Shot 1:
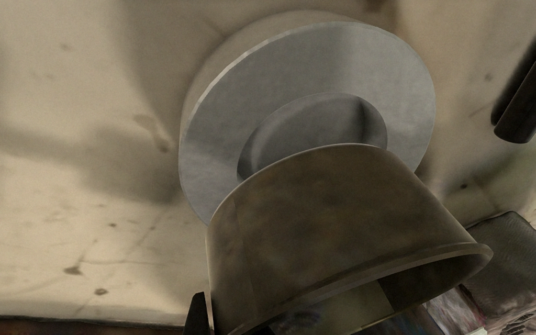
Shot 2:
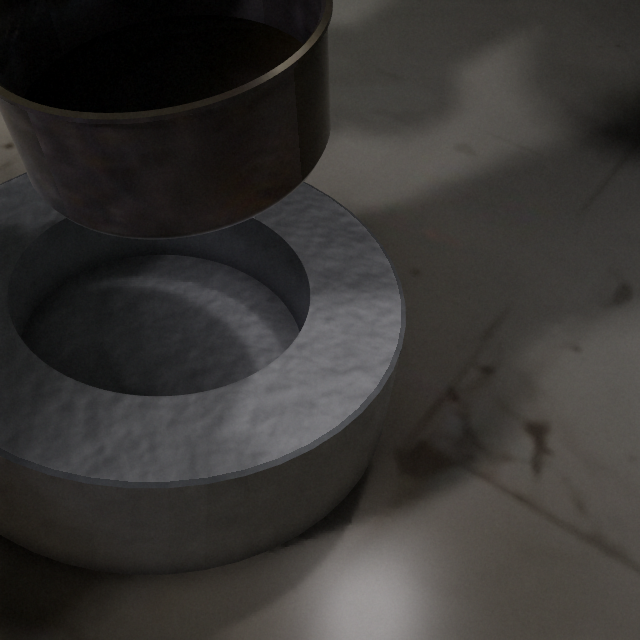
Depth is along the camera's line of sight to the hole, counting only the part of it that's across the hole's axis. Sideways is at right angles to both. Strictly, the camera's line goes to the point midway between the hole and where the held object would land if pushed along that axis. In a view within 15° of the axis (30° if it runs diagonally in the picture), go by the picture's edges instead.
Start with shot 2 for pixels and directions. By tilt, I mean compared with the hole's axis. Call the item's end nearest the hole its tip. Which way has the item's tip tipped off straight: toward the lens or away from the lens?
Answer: Away from the lens, by 4°.
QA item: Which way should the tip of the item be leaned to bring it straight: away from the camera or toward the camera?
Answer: The tip should be leaned 4° toward the camera.
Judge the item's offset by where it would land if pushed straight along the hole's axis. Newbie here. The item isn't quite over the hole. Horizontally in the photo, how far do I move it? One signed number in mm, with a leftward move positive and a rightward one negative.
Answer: +5 mm
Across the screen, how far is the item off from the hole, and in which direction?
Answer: 5 mm to the right
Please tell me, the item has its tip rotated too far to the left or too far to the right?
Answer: Too far to the right.
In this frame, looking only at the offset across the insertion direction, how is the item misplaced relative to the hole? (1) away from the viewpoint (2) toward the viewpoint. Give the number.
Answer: 1
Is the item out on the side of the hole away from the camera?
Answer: Yes
